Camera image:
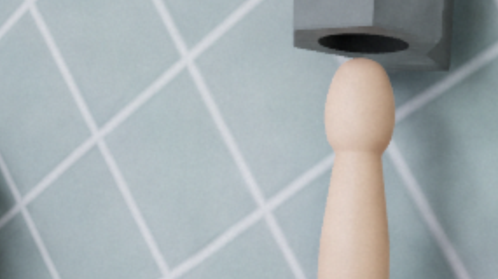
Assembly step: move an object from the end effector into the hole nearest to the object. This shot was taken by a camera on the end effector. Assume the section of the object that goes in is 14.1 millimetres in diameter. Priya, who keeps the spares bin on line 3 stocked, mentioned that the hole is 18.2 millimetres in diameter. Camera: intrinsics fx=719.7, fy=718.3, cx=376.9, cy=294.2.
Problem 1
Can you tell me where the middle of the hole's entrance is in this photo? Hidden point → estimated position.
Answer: (363, 44)

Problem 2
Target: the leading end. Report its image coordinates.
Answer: (362, 59)

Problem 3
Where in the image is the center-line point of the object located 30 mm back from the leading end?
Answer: (356, 213)

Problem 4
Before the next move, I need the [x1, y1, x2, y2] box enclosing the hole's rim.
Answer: [317, 33, 409, 53]

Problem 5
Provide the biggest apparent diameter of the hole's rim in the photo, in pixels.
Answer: 92 px

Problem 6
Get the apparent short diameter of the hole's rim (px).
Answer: 20 px

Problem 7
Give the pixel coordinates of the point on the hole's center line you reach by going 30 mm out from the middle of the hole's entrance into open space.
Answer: (357, 196)

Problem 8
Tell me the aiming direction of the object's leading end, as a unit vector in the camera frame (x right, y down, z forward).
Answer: [0.04, -0.99, -0.14]

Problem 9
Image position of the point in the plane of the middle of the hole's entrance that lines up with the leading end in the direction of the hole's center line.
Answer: (363, 40)

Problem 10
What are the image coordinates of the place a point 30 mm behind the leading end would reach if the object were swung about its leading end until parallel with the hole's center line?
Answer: (356, 213)

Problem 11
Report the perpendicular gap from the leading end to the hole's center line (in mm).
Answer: 3.0 mm
